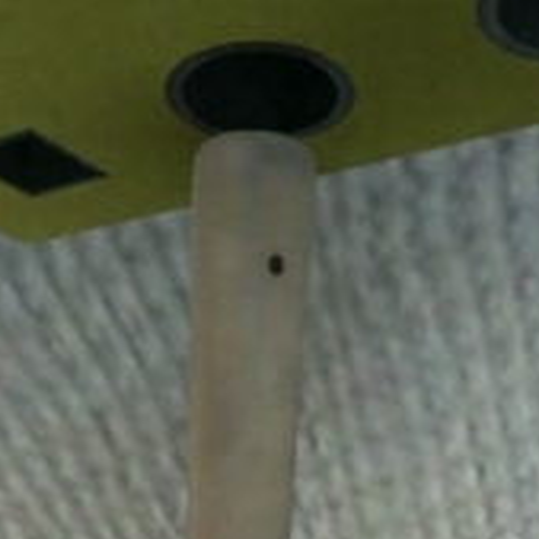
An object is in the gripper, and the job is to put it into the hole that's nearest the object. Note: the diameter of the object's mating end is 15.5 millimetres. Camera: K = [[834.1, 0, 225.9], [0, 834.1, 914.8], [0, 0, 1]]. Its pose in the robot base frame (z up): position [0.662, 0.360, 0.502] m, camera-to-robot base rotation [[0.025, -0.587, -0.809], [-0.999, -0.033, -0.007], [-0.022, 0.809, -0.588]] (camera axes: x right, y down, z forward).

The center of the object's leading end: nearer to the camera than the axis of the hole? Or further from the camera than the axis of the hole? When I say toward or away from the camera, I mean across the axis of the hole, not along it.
further
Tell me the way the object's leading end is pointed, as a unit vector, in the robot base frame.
[0.90, -0.01, -0.43]
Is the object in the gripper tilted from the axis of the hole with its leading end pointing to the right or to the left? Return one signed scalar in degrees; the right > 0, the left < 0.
1
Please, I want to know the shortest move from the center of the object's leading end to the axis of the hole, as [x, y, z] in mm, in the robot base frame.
[2.2, -0.2, 3.6]
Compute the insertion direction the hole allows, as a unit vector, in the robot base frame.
[0.85, 0.00, -0.53]
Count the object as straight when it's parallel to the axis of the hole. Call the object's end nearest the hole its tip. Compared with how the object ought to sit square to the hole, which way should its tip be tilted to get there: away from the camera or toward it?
Away from the camera
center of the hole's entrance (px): (260, 97)
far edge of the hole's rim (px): (258, 135)
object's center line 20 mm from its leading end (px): (247, 339)
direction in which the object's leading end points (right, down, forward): [0.04, -0.88, -0.48]
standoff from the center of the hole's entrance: 0.29 cm
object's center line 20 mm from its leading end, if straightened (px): (249, 336)
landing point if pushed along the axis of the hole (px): (257, 115)
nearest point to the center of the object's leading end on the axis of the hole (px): (258, 128)
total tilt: 6°
